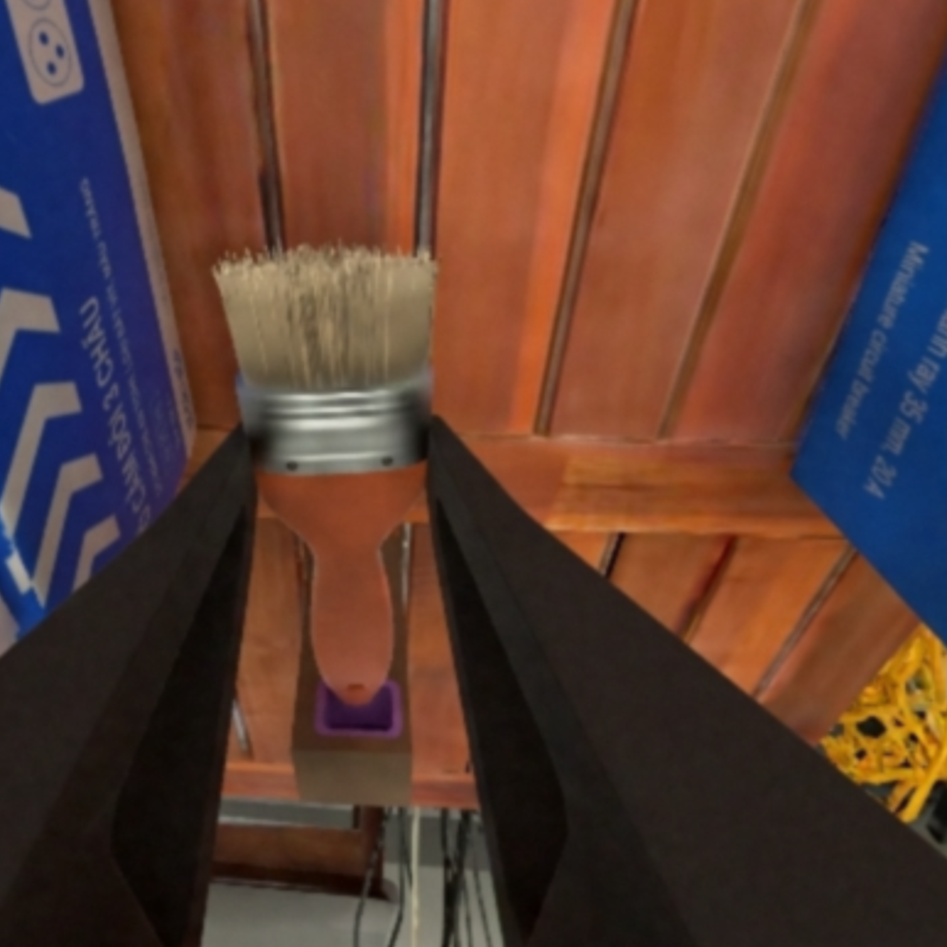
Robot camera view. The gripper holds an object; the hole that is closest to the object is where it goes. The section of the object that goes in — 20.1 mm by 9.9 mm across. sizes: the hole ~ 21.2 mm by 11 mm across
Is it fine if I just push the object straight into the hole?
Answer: No. Swing the object's tail end 4° away from the viewer, pivoting on its leading end. Turn it 4° clockwise, as seen from its tail end. Shift the object 3 mm toward the viewer. Then push it straight in.
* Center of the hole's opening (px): (358, 706)
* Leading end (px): (356, 691)
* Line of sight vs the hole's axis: 21°
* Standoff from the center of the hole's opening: 2 mm
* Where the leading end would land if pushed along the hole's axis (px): (357, 694)
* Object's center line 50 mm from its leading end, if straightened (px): (351, 597)
